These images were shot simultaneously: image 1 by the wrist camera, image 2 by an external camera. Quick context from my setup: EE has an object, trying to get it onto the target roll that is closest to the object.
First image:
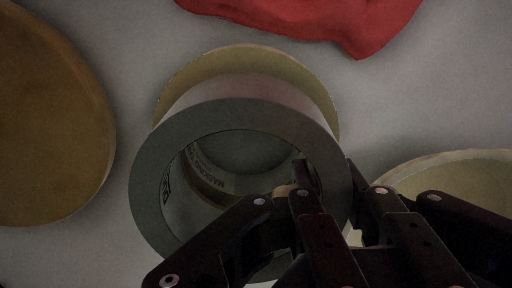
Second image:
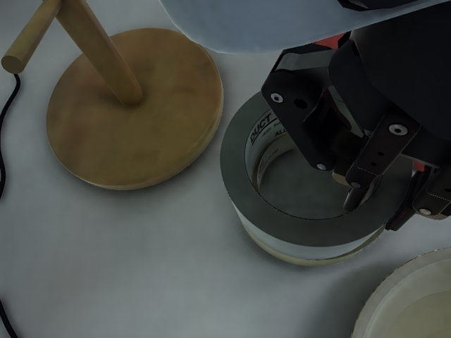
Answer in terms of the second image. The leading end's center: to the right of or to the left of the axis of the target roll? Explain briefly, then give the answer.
Leading end at (307, 181), target roll at (311, 176)
Gap along the axis ≈ 5.8 mm
Pushed straight on, it lands at (307, 184)
Its miss has a component of 3.0 px to the left
Scale that way ≈ 1.48 px/mm
Offset = 3.0 / 1.48 = 2.0 mm
So: left

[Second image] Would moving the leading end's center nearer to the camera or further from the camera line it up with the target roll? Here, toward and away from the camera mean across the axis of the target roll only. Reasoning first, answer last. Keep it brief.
The second image: leading end at (307, 181), target roll at (311, 176)
The first image: leading end at (245, 158), target roll at (245, 143)
Let g be the gap along the axis, d the offset away from the second image's camera, and s the offset to the right in the second image
s ≈ -2.0 mm
In the second image it looks -3.9 mm out along the axis: 0.36 g + 0.93 d + 0.01 s = -3.9
In the first image it looks 8.5 mm out along the axis: 0.42 g - 0.85 d - 0.32 s = 8.5
Solving: g = 5.8 mm, d = -6.4 mm
So: further
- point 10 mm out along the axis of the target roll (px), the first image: (245, 151)
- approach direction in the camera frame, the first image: [0.01, -0.42, 0.91]
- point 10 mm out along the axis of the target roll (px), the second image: (312, 171)
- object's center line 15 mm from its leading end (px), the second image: (309, 173)
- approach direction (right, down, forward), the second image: [0.16, 0.37, 0.91]
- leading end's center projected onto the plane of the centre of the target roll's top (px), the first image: (245, 153)
